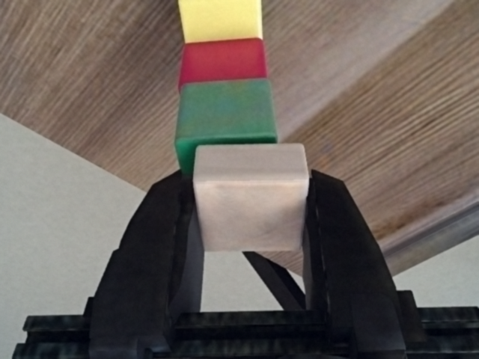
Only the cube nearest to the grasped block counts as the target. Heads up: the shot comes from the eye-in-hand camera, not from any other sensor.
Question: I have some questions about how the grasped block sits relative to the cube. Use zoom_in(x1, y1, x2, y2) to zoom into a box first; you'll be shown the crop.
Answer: zoom_in(90, 20, 380, 310)
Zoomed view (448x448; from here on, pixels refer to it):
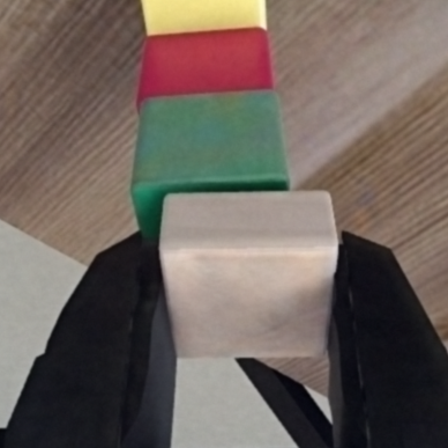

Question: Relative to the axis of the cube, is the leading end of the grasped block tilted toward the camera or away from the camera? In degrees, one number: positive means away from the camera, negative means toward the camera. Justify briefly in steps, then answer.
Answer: If it were straight, the grasped block would be seen about 46° from end-on
It's seen about 45° from end-on
Its tail end leans 46 - 45 = 1° toward the camera, so its leading end points away from the camera
So: +1

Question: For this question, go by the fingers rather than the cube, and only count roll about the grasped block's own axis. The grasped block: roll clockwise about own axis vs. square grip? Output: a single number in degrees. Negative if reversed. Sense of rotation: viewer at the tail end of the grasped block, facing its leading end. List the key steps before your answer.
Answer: Across its leading end, its midline runs from x=172, y=249 to x=324, y=247
Square in the fingers, that would run from x=172, y=251 to x=324, y=245
So it's rolled about 1° clockwise
So: +1

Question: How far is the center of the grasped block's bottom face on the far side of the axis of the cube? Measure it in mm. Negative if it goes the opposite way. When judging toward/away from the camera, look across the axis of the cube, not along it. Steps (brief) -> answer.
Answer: Leading end at x=247, y=248, cube at x=215, y=239
Gap along the axis ≈ 2.9 mm
Pushed straight on, it lands at x=247, y=237
Its miss has a component of 1.9 px toward the camera
Scale that way ≈ 3.65 px/mm
Offset = 1.9 / 3.65 = 0.5 mm
So: -0.5

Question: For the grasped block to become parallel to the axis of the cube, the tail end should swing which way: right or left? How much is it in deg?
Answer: Right, 1 degree
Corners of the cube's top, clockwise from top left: x=126, y=185, x=290, y=176, x=291, y=286, x=151, y=293
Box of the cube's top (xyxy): [126, 176, 291, 293]
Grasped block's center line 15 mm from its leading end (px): x=248, y=309
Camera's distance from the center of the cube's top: 13.2 cm
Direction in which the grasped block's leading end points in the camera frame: [0.01, -0.71, 0.71]
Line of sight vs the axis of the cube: 45 degrees
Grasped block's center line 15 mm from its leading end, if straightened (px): x=249, y=309
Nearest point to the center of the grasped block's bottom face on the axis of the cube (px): x=215, y=250
